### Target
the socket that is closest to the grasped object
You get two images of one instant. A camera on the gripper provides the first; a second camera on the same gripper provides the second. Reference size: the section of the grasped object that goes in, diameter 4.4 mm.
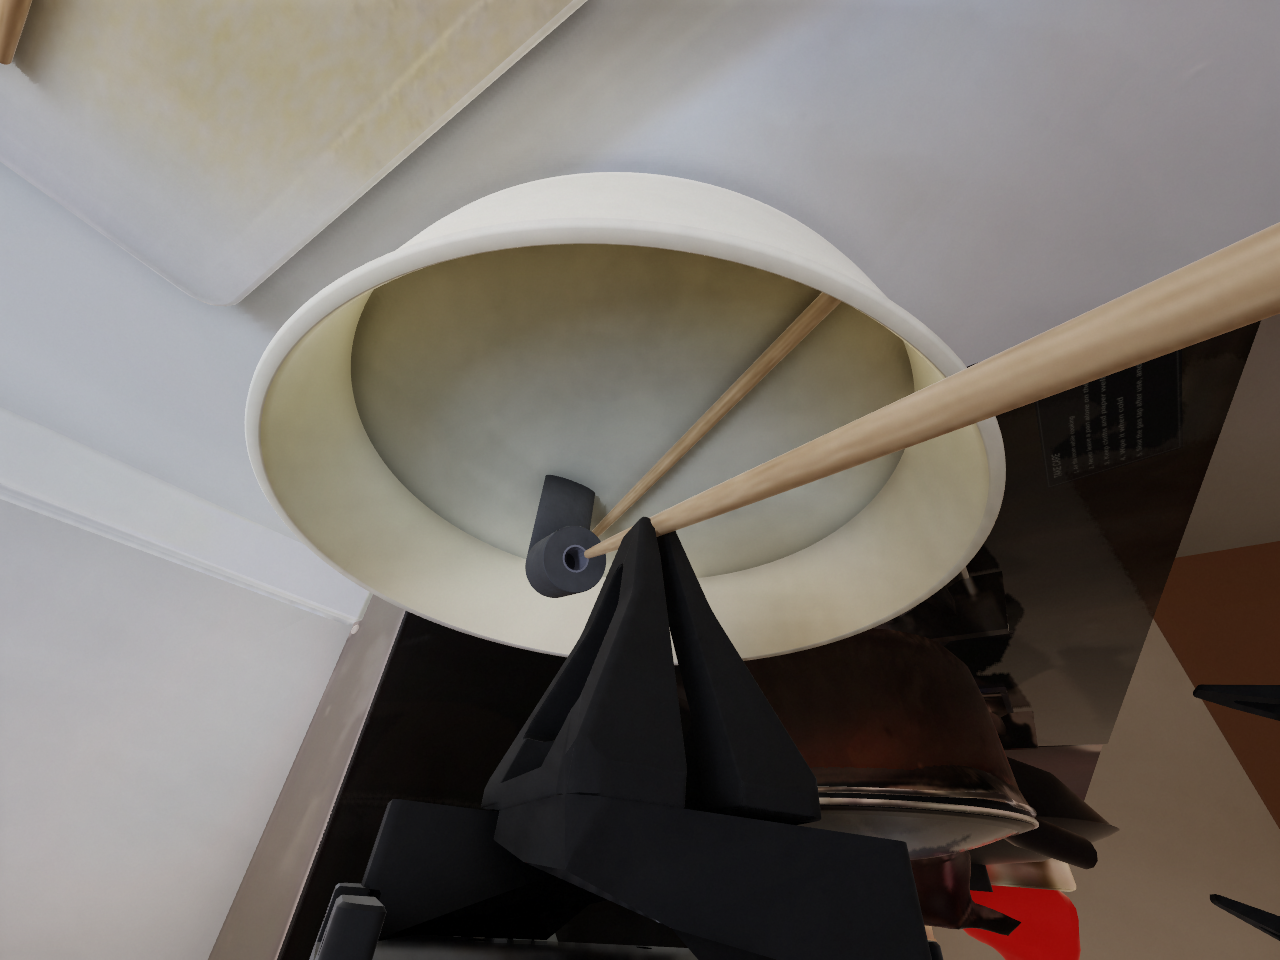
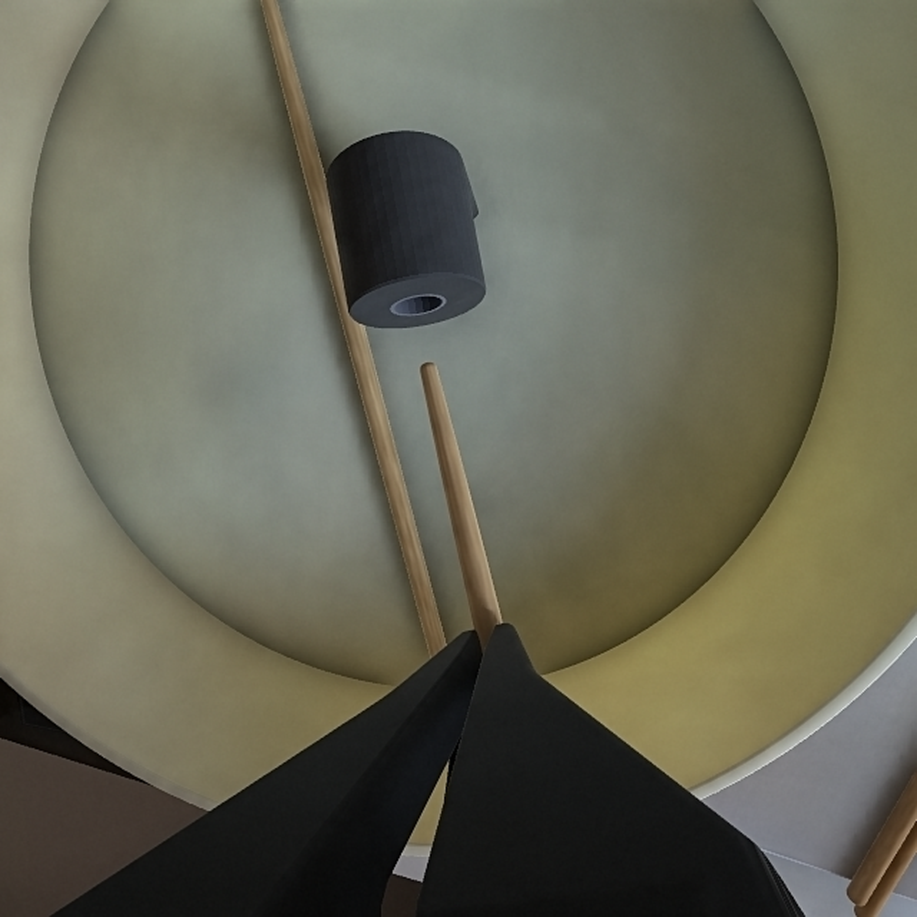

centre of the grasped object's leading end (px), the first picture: (587, 554)
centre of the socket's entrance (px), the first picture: (575, 558)
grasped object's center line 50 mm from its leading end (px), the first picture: (633, 535)
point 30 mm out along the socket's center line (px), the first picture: (603, 547)
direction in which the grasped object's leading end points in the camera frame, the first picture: [-0.40, 0.26, 0.88]
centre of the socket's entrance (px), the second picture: (418, 305)
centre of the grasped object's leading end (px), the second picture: (426, 362)
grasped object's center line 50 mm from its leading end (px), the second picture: (481, 596)
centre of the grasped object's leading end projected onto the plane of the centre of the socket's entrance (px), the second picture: (416, 305)
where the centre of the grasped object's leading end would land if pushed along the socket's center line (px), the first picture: (576, 558)
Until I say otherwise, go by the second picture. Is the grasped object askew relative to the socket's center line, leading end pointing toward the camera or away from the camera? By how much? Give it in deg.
away, 3 degrees
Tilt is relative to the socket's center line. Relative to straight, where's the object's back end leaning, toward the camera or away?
It's leaning toward the camera.
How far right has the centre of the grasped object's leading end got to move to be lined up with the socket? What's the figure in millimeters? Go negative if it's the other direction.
0
